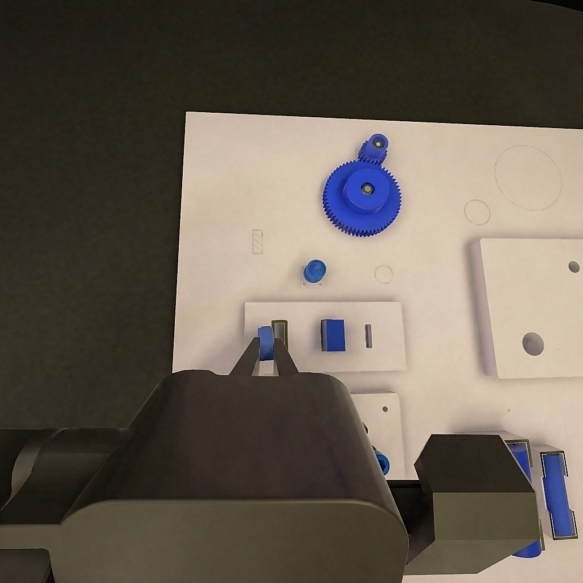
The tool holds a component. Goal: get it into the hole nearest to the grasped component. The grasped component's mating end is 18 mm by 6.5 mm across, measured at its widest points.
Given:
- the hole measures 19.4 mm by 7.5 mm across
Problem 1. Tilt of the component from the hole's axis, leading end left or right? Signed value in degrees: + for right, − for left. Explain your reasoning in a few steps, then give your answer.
Leading end at (267, 339)
20 mm back along its center line: (266, 348)
If it were straight, that would be at (267, 338)
The difference has a component of 0.5 px left
At about 1.66 px/mm, that's 0.5 / 1.66 = 0.3 mm
Its back end leans asin(0.3 / 20) = 1° that way, so its leading end points right
=> 1
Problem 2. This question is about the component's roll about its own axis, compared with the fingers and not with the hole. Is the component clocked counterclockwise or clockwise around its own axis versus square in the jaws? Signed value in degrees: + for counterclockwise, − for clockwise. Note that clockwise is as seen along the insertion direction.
8
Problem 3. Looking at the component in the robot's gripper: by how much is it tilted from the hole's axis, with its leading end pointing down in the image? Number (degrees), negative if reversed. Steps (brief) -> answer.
Leading end at (267, 339)
20 mm back along its center line: (266, 348)
If it were straight, that would be at (267, 338)
The difference has a component of 9.9 px down in the image
At about 1.68 px/mm, that's 9.9 / 1.68 = 5.9 mm
Its back end leans asin(5.9 / 20) = 17° that way, so its leading end points up in the image
=> -17
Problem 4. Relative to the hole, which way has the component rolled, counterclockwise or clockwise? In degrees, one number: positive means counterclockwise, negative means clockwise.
6
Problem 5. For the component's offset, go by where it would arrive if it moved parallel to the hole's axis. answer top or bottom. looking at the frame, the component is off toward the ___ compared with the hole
bottom
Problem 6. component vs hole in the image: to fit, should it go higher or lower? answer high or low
high
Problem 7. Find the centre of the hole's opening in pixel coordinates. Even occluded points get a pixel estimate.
(279, 336)
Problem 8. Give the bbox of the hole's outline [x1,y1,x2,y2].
[274, 322, 285, 350]
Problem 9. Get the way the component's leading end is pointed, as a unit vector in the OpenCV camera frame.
[-0.06, -0.13, 0.99]
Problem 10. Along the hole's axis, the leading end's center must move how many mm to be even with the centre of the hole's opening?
Can't tell exactly from nearly end-on: probably 0 to 15 mm. A look from the side would help.
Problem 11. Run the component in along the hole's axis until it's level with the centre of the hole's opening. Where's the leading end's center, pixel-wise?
(267, 339)
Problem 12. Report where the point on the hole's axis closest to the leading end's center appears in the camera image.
(280, 336)
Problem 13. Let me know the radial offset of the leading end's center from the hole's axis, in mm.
8.8
